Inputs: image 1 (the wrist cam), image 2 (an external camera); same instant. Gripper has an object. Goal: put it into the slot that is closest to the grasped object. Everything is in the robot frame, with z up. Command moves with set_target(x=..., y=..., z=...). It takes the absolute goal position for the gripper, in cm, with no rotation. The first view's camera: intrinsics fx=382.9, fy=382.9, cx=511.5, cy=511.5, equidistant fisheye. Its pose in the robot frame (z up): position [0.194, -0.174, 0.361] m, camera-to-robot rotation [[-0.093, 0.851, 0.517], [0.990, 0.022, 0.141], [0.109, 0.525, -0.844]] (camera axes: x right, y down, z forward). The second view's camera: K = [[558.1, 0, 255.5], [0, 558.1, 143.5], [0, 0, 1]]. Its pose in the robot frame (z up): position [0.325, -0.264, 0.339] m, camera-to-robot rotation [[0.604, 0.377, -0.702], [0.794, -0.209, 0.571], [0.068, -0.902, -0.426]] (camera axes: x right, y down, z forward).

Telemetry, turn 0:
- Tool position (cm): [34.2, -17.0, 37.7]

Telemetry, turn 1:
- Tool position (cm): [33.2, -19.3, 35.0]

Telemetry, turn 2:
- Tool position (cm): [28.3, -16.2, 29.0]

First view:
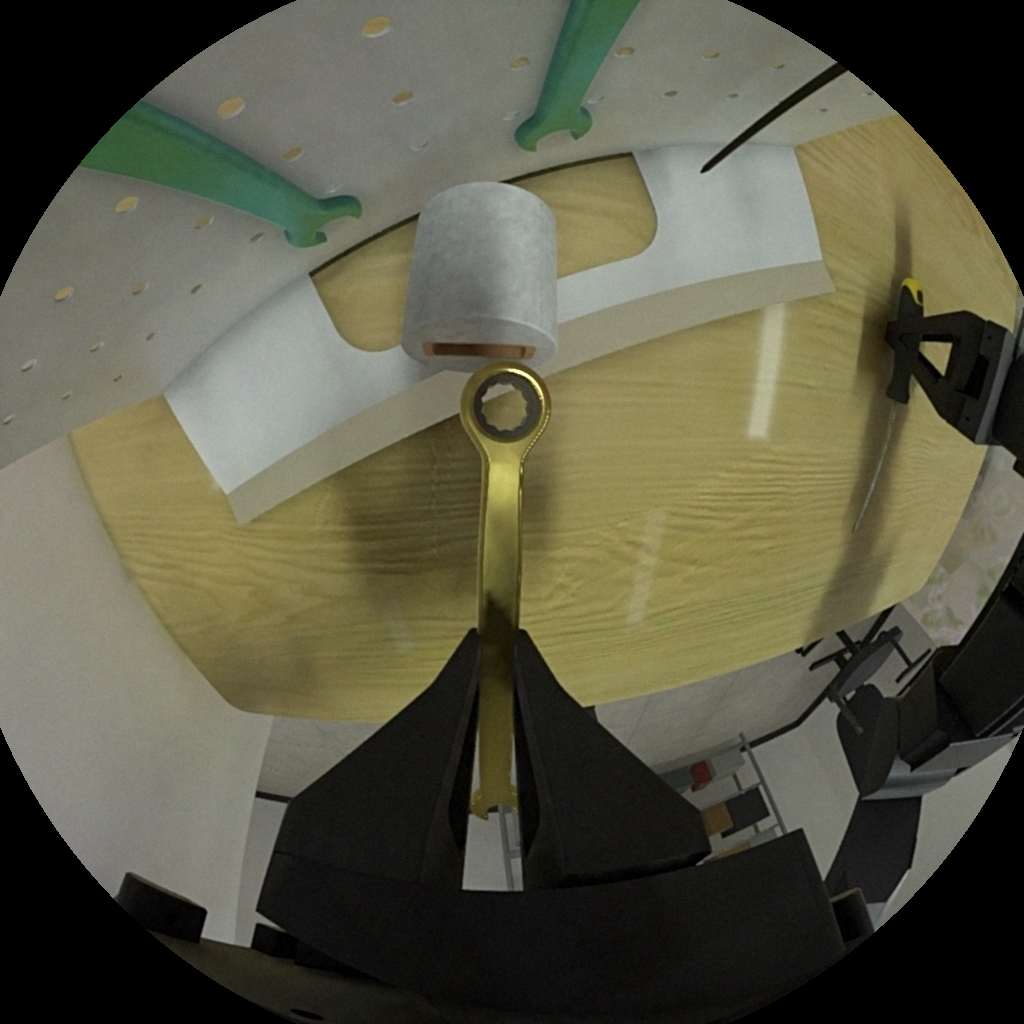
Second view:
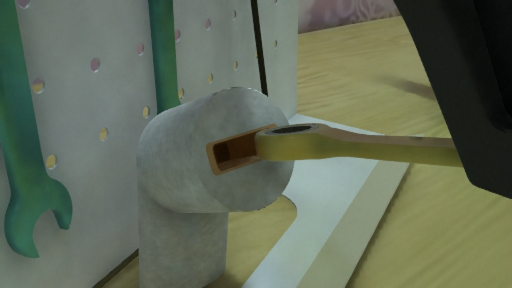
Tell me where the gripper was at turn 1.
[33.2, -19.3, 35.0]
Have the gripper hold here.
set_target(x=28.3, y=-16.2, z=29.0)
